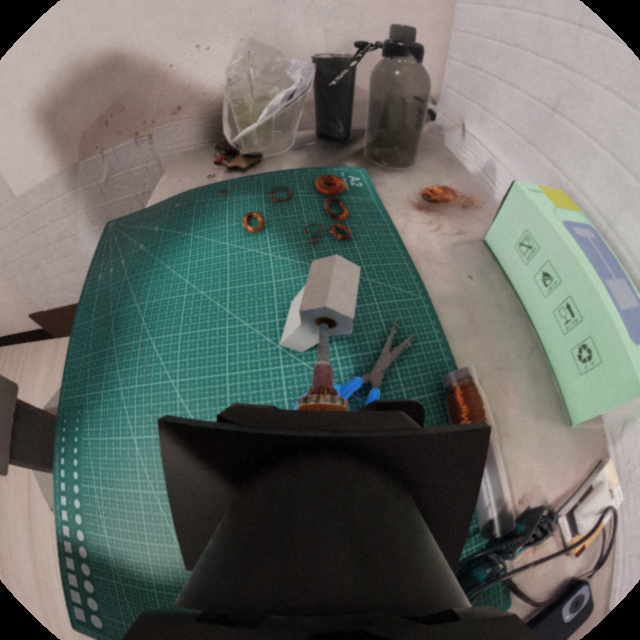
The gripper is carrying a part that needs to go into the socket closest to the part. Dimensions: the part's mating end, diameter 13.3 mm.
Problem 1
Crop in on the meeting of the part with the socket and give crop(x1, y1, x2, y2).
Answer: crop(260, 290, 380, 410)
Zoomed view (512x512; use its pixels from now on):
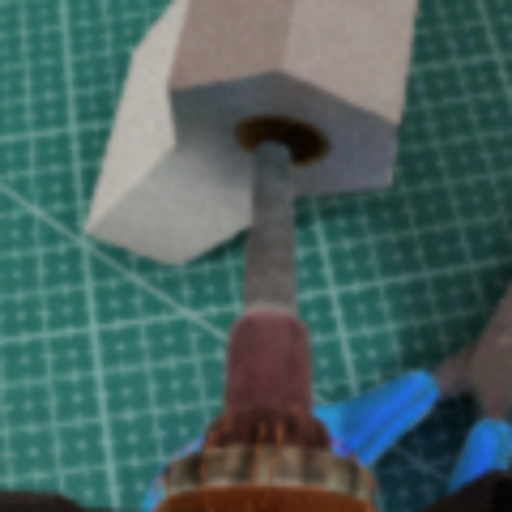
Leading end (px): (272, 149)
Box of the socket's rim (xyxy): [241, 118, 323, 162]
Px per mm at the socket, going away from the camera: 2.9
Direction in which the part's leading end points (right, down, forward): [0.02, -0.87, 0.50]
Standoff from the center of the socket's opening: 5.1 mm
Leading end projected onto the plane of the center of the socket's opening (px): (277, 123)
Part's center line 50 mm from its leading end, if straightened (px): (213, 439)
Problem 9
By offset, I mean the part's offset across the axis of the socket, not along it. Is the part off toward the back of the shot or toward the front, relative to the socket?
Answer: Toward the front
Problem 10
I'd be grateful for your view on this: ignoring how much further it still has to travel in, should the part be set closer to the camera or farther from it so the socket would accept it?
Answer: farther
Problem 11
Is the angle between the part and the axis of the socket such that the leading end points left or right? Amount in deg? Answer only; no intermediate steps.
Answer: Left, 9°
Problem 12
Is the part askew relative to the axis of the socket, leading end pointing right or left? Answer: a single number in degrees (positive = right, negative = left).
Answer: -9
